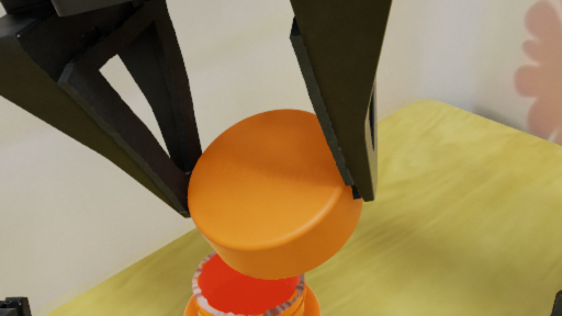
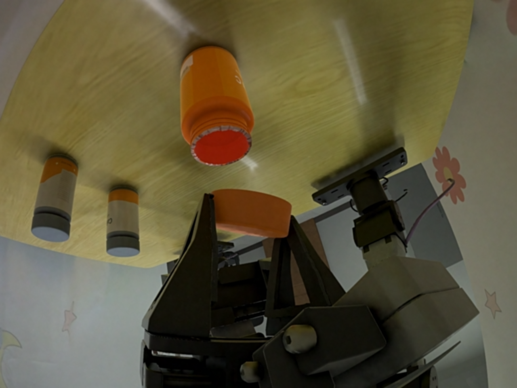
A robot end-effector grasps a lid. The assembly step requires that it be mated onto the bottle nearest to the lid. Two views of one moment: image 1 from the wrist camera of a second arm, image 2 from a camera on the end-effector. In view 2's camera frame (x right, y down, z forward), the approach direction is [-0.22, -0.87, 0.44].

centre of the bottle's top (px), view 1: (249, 276)
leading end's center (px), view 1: (284, 206)
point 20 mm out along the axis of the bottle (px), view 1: (245, 233)
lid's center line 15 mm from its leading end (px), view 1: (268, 178)
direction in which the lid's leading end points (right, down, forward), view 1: [0.32, 0.59, 0.74]
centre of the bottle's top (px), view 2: (222, 148)
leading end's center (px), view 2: (251, 201)
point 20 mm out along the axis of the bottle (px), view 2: (226, 173)
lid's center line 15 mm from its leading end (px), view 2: (247, 225)
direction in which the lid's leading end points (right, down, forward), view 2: [0.15, -0.96, 0.26]
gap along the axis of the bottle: 36.3 mm
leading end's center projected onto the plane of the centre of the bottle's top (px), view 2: (240, 154)
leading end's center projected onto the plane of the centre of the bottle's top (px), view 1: (287, 288)
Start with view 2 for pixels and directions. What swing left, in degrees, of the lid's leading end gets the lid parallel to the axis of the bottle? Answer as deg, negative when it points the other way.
21.3
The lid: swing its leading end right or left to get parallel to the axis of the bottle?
left
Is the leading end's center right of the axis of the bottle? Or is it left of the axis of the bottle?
right
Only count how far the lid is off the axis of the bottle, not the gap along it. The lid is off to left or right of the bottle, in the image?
Right
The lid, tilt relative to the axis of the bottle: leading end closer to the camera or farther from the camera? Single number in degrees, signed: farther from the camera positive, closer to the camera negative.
-11.8
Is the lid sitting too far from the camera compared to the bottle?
Yes
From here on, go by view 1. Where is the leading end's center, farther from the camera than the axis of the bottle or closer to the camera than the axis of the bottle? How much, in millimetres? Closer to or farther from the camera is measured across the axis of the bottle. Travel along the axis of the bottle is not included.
closer, 7.4 mm
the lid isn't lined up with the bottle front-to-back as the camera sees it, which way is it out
forward, toward the camera
